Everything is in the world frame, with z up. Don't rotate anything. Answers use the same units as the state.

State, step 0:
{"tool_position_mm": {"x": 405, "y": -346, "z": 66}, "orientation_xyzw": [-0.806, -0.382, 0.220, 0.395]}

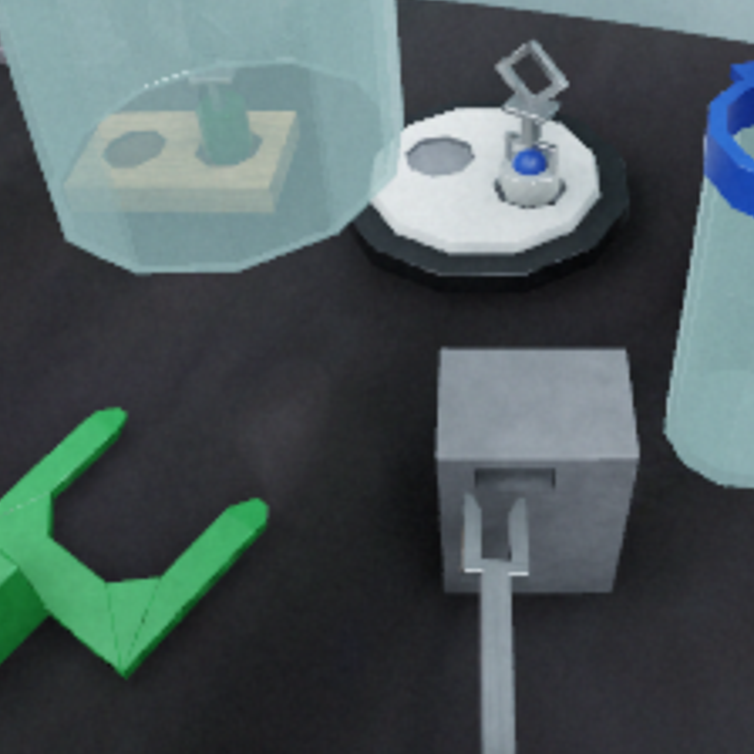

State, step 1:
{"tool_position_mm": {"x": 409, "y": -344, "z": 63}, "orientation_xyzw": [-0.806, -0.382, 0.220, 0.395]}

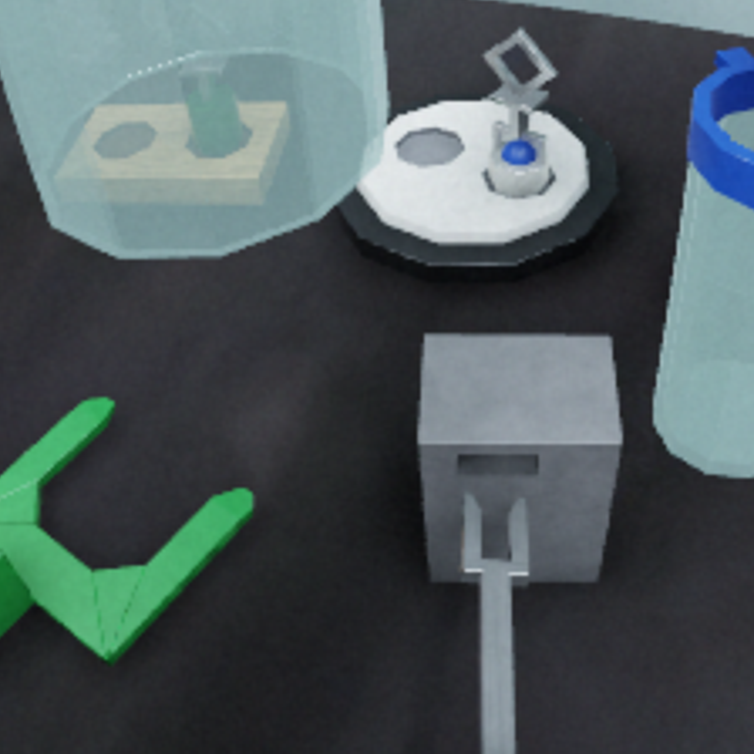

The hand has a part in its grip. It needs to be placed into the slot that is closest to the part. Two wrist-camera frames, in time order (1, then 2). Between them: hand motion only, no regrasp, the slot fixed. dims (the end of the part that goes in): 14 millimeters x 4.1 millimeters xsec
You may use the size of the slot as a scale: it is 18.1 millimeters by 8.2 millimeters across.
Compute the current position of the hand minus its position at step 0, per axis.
{"x": 4, "y": 2, "z": -3}

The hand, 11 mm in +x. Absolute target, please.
{"x": 420, "y": -344, "z": 63}
